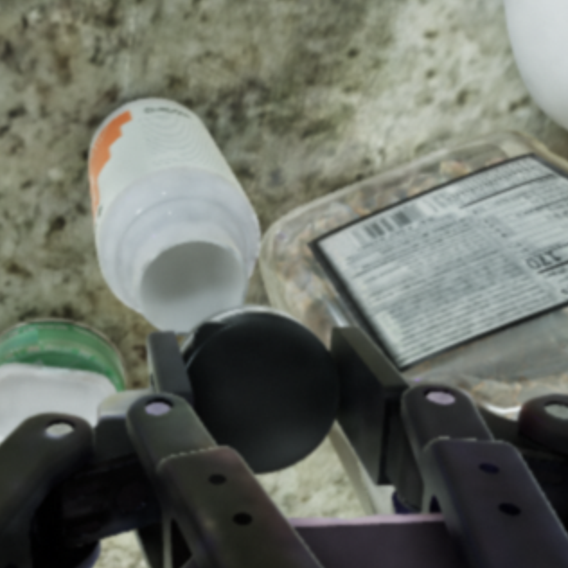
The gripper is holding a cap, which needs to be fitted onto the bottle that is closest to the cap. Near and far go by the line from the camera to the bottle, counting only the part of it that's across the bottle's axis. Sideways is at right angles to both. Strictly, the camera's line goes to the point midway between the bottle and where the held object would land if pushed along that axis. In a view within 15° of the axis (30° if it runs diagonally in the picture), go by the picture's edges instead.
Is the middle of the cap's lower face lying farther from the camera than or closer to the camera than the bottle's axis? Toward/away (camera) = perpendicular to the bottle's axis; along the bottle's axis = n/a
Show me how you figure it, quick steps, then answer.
Leading end at (247, 380), bottle at (192, 288)
Gap along the axis ≈ 24.1 mm
Pushed straight on, it lands at (227, 328)
Its miss has a component of 49.0 px farther from the camera
Scale that way ≈ 2.92 px/mm
Offset = 49.0 / 2.92 = 16.8 mm
Answer: farther

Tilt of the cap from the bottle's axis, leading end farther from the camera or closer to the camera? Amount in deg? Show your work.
If it were straight, the cap would be seen about 41° from end-on
It's seen about 18° from end-on
Its back end leans 41 - 18 = 23° closer to the camera, so its leading end points farther from the camera
Answer: 23 degrees farther
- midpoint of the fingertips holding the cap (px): (248, 366)
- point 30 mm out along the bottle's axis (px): (213, 353)
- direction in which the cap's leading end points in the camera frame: [0.02, -0.16, 0.99]
